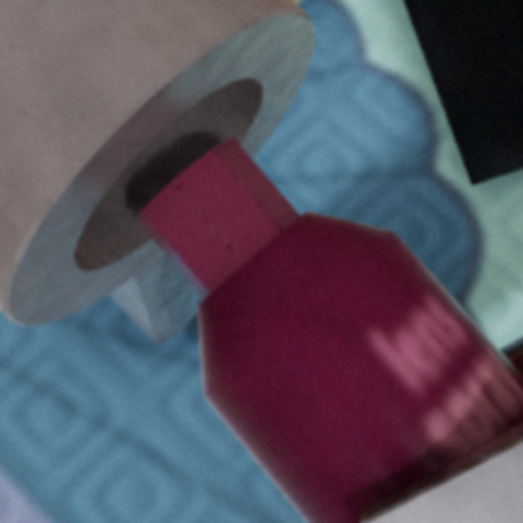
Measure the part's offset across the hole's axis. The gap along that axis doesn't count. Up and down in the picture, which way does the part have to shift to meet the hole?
Down
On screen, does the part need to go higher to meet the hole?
No
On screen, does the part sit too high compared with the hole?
Yes
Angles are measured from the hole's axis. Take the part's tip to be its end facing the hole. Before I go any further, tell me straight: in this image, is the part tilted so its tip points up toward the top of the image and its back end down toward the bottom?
Yes
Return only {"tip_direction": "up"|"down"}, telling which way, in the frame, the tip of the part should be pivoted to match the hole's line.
{"tip_direction": "down"}
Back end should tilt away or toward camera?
toward
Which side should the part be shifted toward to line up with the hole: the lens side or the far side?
the far side
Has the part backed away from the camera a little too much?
No
